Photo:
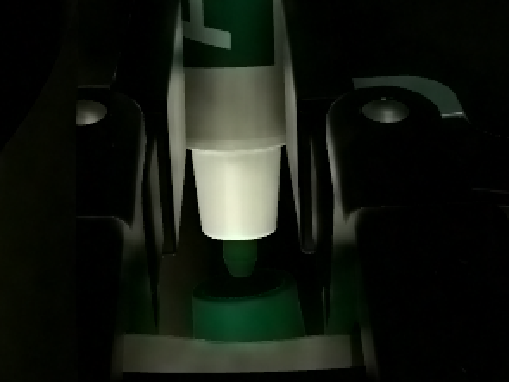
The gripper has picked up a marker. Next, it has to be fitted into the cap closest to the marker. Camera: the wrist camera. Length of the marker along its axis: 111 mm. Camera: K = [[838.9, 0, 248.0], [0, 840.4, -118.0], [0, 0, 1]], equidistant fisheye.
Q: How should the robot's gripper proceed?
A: Tilt the marker's tail end 5° to the left, pivoting on its leading end. Shift the marker 2 mm further from the camera. Then push it straight in.
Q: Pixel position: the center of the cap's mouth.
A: (243, 283)
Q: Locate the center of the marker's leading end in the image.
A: (241, 274)
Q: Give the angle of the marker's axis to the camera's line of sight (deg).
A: 72°
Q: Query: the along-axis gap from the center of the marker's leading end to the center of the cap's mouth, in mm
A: 2 mm
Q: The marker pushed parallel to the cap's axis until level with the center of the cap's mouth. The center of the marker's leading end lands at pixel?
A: (242, 287)
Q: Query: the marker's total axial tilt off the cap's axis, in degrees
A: 5°
